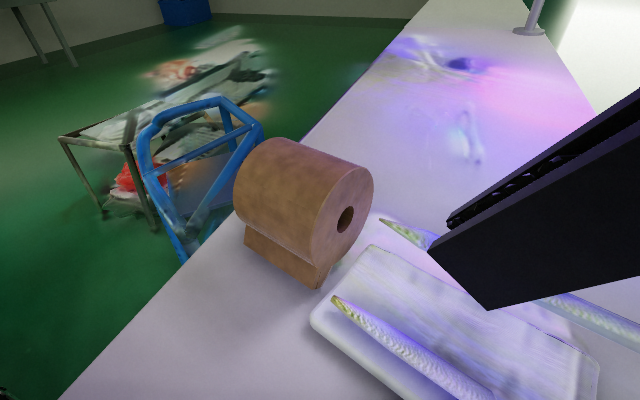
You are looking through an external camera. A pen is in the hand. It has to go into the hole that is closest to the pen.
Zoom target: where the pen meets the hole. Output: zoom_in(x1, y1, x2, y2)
zoom_in(300, 140, 460, 300)
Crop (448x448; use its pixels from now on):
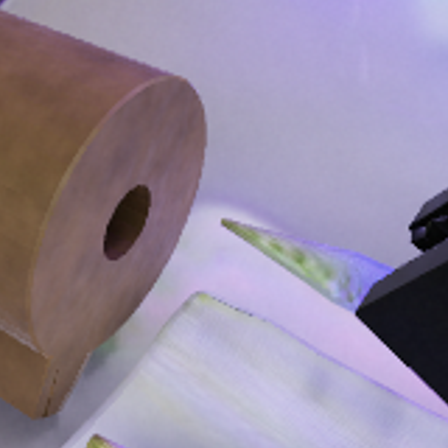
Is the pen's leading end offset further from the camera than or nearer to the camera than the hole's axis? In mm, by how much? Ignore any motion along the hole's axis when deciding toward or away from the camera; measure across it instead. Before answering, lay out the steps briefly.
Leading end at (221, 220), hole at (127, 223)
Gap along the axis ≈ 13.1 mm
Pushed straight in, it lands at (151, 188)
Its miss has a component of 6.4 px further from the camera
Scale that way ≈ 2.51 px/mm
Offset = 6.4 / 2.51 = 2.5 mm
=> further, 2.5 mm
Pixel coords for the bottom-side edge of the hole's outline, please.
(109, 260)
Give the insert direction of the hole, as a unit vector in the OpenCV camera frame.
[-0.78, -0.37, 0.50]
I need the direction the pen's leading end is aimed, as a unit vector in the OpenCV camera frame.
[-0.79, -0.38, 0.47]
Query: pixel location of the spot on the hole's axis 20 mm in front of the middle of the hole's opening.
(238, 277)
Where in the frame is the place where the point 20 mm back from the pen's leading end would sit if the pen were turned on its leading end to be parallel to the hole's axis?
(344, 276)
